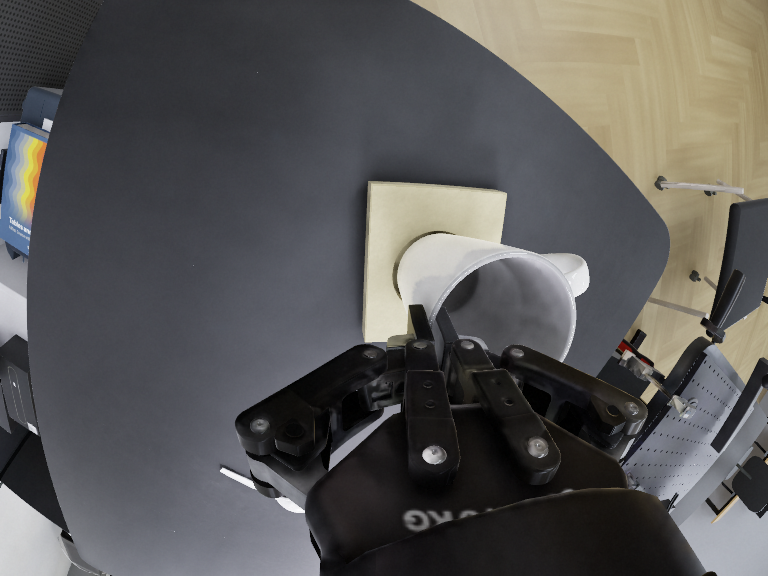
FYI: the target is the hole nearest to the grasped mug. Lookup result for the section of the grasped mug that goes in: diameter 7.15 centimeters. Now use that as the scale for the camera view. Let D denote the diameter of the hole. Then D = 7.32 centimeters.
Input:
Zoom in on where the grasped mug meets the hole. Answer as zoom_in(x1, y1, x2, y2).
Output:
zoom_in(340, 180, 570, 410)
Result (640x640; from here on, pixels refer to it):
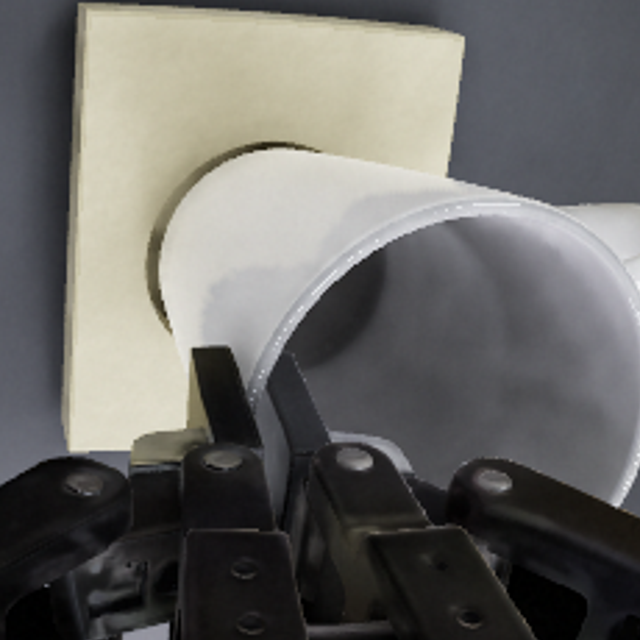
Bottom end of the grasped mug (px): (274, 264)
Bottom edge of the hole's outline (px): (259, 371)
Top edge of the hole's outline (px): (272, 141)
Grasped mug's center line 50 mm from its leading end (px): (327, 312)
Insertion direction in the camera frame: [-0.15, -0.38, 0.91]
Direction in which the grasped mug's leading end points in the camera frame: [-0.11, -0.27, 0.96]
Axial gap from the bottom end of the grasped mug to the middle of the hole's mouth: 5.4 mm
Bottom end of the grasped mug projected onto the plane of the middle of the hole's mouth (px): (269, 258)

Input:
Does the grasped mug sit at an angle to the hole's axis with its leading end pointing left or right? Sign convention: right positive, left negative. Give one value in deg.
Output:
+2

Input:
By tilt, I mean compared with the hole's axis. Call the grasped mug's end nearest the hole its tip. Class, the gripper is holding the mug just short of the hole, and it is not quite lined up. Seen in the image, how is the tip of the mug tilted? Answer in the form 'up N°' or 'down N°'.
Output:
down 7°

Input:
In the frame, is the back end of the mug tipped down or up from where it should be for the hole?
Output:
up
